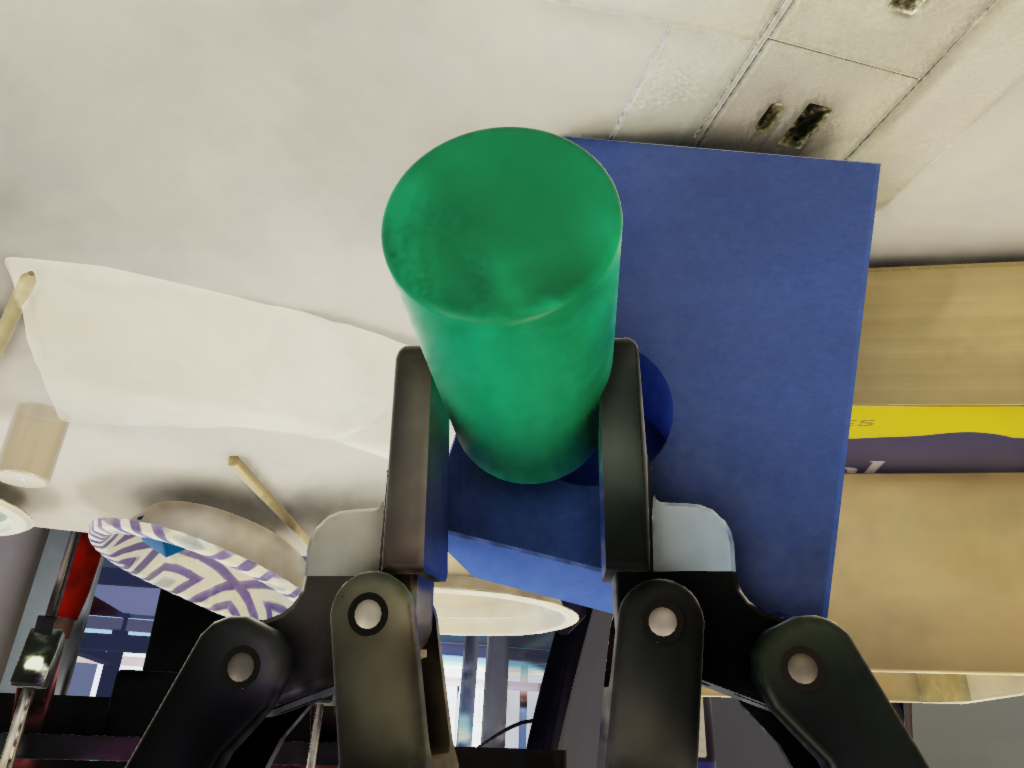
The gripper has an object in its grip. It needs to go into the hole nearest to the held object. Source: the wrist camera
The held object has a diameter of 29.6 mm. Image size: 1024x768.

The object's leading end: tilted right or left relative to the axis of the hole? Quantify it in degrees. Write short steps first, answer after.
Leading end at [530, 411]
50 mm back along its center line: [505, 260]
If it were straight, that would be at [471, 257]
The difference has a component of 32.1 px right
At about 7.55 px/mm, that's 32.1 / 7.55 = 4.3 mm
Its rear end leans asin(4.3 / 50) = 5° that way, so its leading end points left
Final answer: 5° left
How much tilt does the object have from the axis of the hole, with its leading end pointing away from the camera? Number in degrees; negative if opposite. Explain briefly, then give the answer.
Leading end at [530, 411]
50 mm back along its center line: [505, 260]
If it were straight, that would be at [471, 257]
The difference has a component of 12.0 px closer to the camera
At about 6.06 px/mm, that's 12.0 / 6.06 = 2.0 mm
Its rear end leans asin(2.0 / 50) = 2° that way, so its leading end points farther from the camera
Final answer: +2
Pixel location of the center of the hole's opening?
[592, 409]
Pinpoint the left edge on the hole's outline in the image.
[515, 432]
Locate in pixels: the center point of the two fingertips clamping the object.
[519, 361]
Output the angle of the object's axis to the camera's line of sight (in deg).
24
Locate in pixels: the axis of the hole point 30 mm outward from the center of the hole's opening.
[576, 333]
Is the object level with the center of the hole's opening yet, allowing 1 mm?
No
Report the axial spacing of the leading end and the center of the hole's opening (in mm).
6.0
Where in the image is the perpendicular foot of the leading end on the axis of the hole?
[589, 396]
